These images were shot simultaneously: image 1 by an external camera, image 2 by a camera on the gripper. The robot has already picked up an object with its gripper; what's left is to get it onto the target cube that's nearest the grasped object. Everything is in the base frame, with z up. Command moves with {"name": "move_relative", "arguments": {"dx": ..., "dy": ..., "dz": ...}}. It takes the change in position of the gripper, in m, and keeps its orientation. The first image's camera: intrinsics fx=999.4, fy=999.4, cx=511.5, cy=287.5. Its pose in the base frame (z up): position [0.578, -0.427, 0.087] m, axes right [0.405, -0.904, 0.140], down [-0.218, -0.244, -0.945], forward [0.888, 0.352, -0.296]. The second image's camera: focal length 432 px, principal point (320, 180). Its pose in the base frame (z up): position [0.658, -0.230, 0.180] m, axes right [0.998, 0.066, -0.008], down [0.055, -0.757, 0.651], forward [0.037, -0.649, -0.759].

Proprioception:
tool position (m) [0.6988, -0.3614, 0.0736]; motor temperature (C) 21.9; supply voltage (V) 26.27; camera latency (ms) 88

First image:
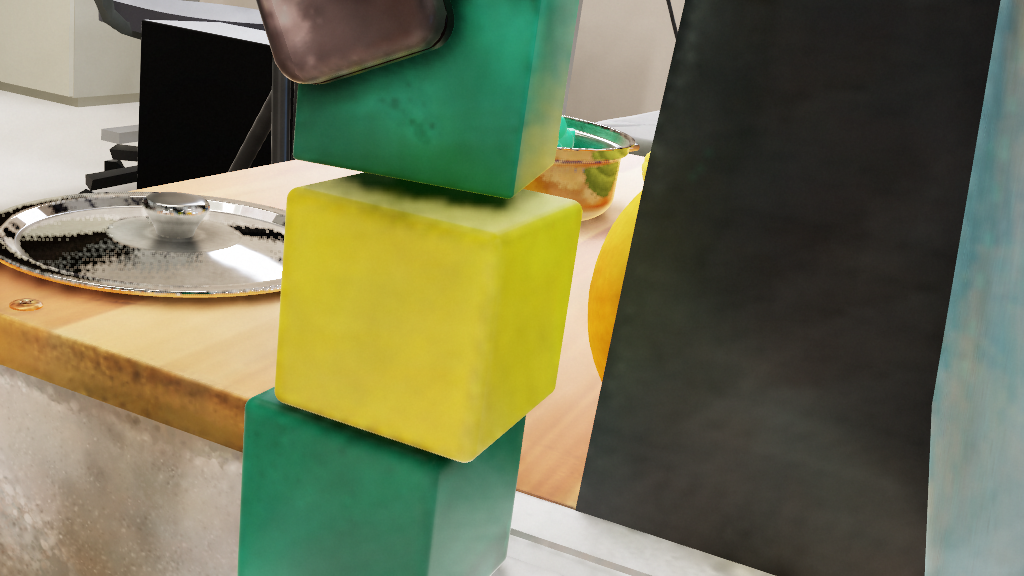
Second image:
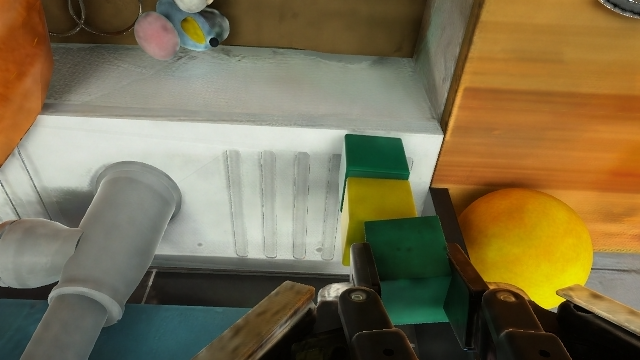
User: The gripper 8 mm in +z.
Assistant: {"name": "move_relative", "arguments": {"dx": 0.0000, "dy": 0.0000, "dz": 0.0080}}

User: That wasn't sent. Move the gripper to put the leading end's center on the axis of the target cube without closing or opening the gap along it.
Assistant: {"name": "move_relative", "arguments": {"dx": -0.0081, "dy": -0.0063, "dz": 0.0000}}

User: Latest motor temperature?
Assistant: 21.9 C
